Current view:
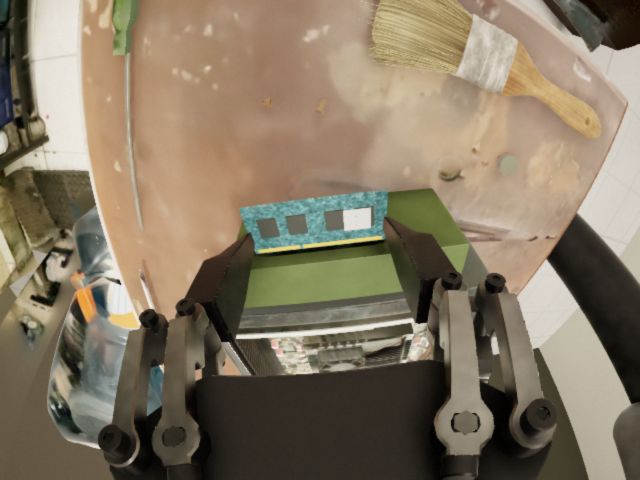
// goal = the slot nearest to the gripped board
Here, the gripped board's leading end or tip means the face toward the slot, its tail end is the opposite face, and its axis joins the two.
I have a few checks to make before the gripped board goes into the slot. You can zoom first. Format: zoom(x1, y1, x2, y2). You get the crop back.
zoom(180, 120, 460, 400)
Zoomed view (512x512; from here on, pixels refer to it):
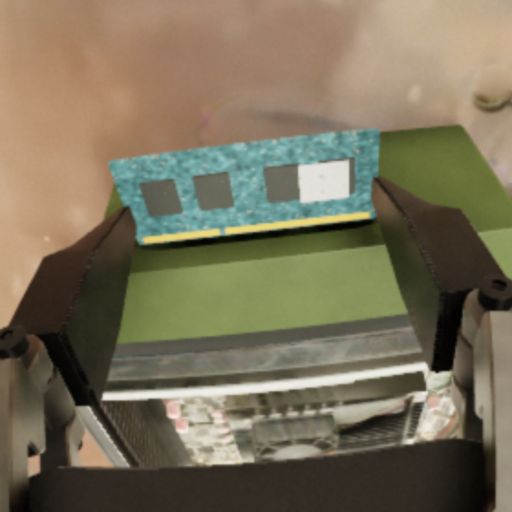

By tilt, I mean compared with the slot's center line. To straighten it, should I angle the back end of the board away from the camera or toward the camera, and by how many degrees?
Away from the camera, 5 degrees
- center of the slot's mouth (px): (259, 234)
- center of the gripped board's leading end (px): (255, 230)
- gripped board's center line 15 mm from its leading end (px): (249, 190)
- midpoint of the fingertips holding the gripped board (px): (250, 196)
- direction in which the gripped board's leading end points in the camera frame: [0.12, 0.71, 0.69]
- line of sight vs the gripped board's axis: 45 degrees
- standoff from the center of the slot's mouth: 2 mm
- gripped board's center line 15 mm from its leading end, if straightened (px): (249, 187)
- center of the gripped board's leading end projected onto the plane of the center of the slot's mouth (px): (256, 235)
